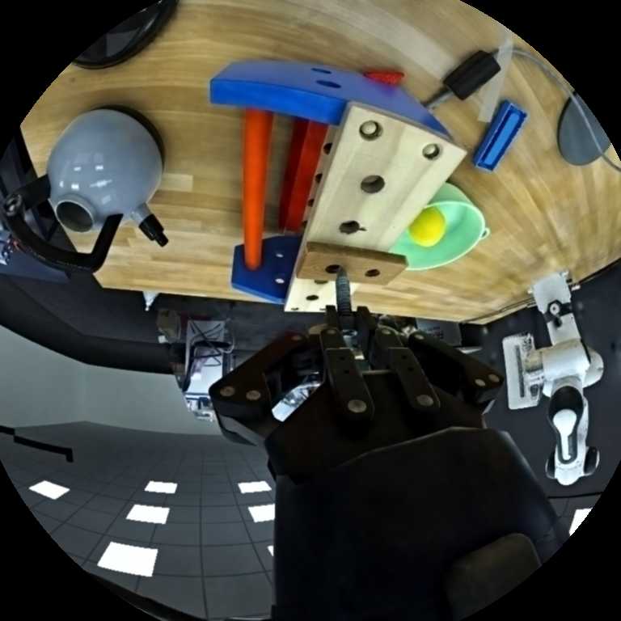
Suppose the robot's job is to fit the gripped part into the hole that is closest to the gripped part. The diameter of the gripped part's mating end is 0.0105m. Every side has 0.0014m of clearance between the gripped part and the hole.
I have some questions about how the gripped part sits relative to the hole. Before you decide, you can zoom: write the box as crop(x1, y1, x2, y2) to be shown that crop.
crop(300, 230, 400, 330)
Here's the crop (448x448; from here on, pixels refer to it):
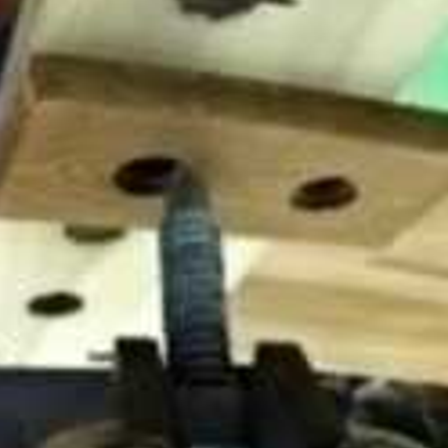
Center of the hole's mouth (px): (150, 177)
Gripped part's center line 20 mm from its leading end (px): (193, 286)
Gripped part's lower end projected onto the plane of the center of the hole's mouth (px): (185, 179)
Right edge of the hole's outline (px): (187, 172)
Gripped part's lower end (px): (186, 189)
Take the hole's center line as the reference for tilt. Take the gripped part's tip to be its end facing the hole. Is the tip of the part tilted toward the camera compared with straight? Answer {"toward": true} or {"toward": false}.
{"toward": false}
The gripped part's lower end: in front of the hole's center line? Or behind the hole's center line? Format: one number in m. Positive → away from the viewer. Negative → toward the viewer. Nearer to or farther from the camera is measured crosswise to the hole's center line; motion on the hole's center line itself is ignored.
0.002
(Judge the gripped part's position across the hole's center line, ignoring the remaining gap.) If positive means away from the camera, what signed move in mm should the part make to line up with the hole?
-2 mm
